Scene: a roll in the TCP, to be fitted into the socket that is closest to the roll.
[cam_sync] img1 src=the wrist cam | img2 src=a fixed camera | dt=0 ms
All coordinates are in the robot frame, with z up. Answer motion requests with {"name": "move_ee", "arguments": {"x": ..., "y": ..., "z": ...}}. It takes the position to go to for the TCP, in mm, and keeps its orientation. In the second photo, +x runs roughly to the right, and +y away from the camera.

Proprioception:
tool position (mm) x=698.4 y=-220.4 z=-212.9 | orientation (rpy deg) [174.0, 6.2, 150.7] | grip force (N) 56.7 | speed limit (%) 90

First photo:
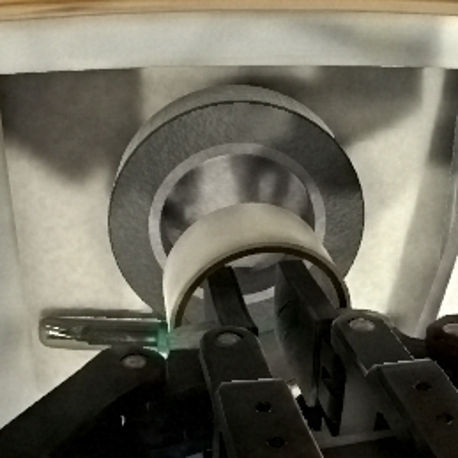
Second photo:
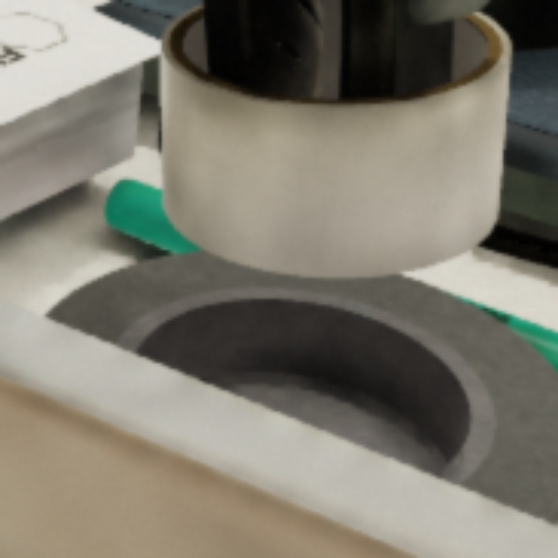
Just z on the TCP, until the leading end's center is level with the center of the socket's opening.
{"name": "move_ee", "arguments": {"x": 698.4, "y": -220.4, "z": -244.0}}
